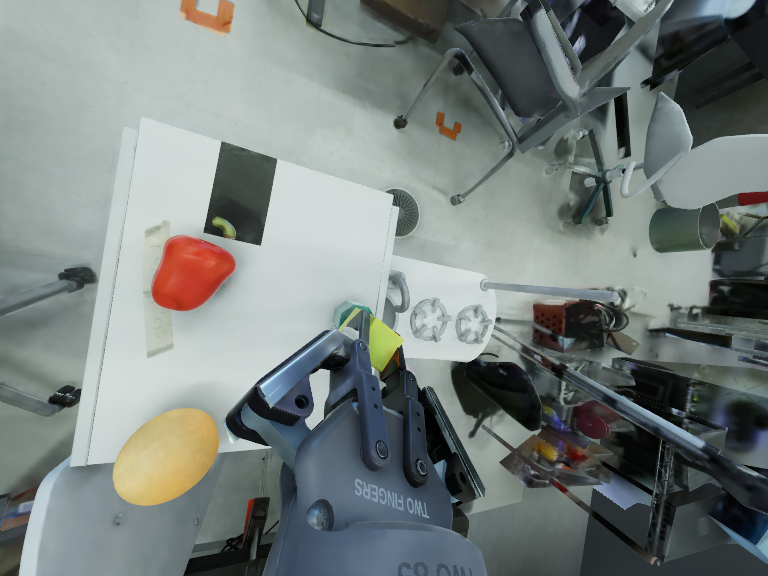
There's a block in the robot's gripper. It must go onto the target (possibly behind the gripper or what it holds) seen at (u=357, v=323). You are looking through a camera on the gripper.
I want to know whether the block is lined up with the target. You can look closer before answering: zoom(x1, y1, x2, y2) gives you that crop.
zoom(300, 280, 400, 380)
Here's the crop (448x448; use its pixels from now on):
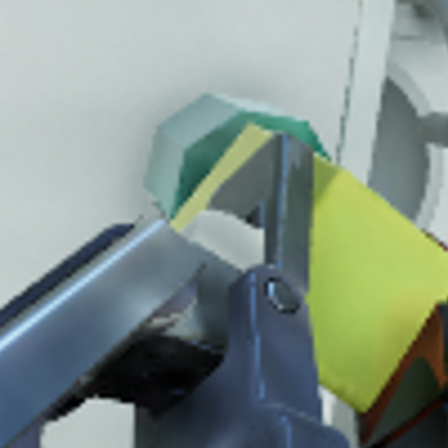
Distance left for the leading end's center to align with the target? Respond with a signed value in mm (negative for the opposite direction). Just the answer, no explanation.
-2.7
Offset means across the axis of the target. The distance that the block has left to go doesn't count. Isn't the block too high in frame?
No
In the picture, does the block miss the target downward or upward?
It misses downward in the picture.
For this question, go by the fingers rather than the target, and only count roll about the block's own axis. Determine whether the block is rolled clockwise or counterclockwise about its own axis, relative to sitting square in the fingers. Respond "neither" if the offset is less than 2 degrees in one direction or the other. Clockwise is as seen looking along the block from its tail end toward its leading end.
clockwise
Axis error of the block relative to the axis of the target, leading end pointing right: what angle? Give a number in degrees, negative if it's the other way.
0
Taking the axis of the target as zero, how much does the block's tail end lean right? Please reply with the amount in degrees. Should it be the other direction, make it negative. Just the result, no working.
0
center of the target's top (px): (259, 196)
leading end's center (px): (258, 217)
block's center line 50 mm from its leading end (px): (334, 278)
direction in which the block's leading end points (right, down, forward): [-0.36, -0.05, 0.93]
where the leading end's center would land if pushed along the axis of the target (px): (247, 209)
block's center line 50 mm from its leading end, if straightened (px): (333, 278)
